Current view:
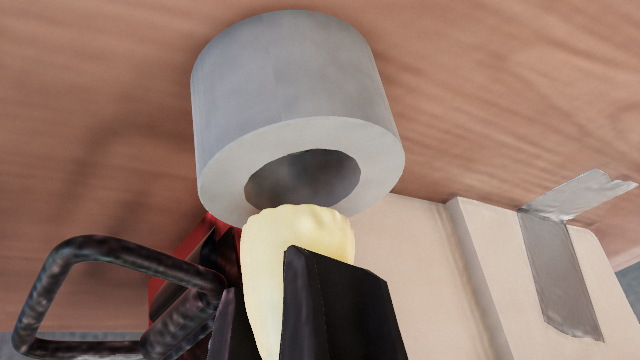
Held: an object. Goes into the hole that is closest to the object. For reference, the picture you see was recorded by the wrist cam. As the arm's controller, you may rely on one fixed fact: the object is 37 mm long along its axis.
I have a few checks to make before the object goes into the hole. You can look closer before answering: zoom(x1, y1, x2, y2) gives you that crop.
zoom(170, 70, 400, 300)
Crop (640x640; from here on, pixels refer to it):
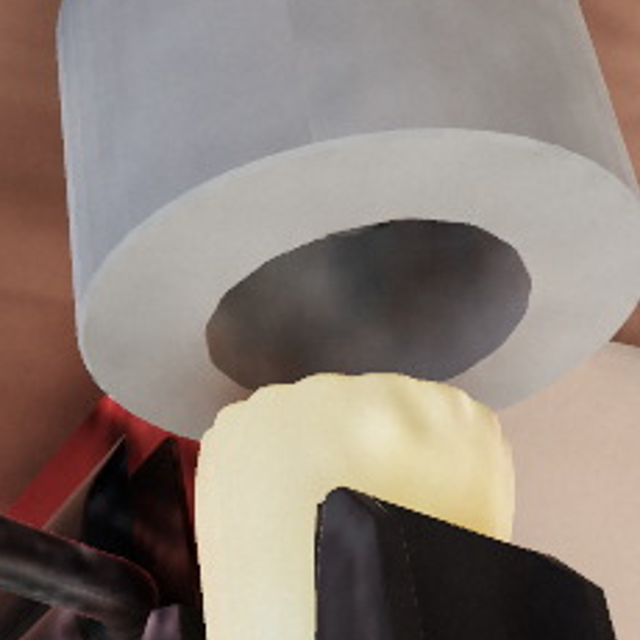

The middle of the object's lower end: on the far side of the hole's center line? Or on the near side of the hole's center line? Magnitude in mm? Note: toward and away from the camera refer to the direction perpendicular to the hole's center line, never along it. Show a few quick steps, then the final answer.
Leading end at [360, 445], hole at [373, 319]
Gap along the axis ≈ 8.8 mm
Pushed straight in, it lands at [346, 369]
Its miss has a component of 44.0 px to the far side
Scale that way ≈ 4.99 px/mm
Offset = 44.0 / 4.99 = 8.8 mm
So: Far side, 8.8 mm

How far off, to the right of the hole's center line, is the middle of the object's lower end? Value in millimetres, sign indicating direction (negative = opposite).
-3.6

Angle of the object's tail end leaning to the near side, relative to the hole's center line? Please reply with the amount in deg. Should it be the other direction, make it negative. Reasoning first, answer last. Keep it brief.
If it were straight, the object would be seen about 64° from end-on
It's seen about 63° from end-on
Its tail end leans 64 - 63 = 1° to the near side, so its leading end points to the far side
So: 1
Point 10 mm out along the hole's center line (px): [391, 408]
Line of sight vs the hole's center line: 59°
